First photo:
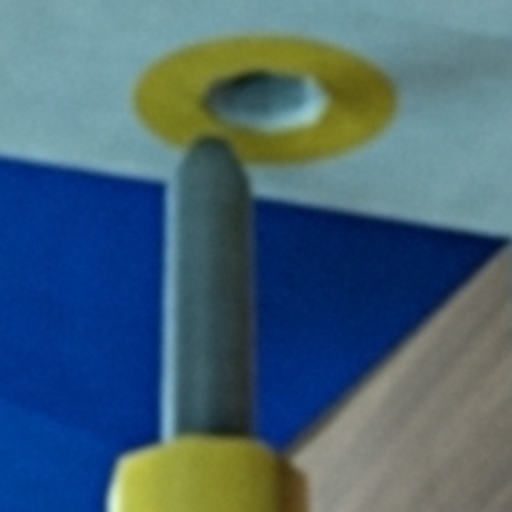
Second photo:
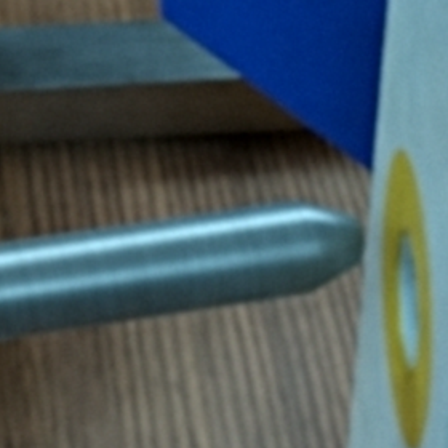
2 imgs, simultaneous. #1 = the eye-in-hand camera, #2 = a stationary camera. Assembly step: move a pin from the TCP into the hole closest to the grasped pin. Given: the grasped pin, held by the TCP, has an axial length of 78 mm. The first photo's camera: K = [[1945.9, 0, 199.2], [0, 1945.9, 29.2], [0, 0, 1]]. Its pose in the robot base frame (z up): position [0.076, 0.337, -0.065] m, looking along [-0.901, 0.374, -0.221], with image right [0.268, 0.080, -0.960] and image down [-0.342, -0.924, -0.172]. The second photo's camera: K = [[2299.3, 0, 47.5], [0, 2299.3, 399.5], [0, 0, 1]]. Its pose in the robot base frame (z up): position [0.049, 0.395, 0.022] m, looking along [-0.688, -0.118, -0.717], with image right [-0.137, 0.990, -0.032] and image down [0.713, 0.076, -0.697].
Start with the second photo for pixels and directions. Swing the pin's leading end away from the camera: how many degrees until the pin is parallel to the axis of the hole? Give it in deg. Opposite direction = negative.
-7

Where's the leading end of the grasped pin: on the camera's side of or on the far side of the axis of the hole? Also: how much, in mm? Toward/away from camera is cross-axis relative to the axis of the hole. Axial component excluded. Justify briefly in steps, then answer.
The second photo: leading end at (359, 239), hole at (405, 300)
The first photo: leading end at (210, 145), hole at (264, 104)
Let g be the gap along the axis, d the offset away from the second photo's camera, and s the offset downward in the second photo
s ≈ -5.4 mm
In the second photo it looks 3.6 mm out along the axis: 0.99 g + 0.16 d = 3.6
In the first photo it looks -5.2 mm across the axis (right is positive): 0.43 d + 0.9 s = -5.2
Solving: g = 3.8 mm, d = -0.8 mm
So: camera's side, 0.8 mm

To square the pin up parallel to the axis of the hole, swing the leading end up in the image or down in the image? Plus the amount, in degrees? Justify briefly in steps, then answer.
Leading end at (359, 239)
20 mm back along its center line: (129, 273)
If it were straight, that would be at (124, 251)
The difference has a component of 21.8 px down in the image
At about 11.87 px/mm, that's 21.8 / 11.87 = 1.8 mm
Its rear end leans asin(1.8 / 20) = 5° that way, so its leading end points up in the image
So: down, 5 degrees
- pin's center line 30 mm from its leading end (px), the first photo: (209, 418)
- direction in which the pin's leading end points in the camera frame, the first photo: [0.01, -0.75, 0.66]
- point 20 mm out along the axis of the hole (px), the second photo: (172, 312)
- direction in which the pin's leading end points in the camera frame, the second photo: [0.98, -0.15, 0.13]
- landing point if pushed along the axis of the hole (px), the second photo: (404, 237)
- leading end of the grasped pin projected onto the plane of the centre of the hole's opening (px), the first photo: (211, 111)
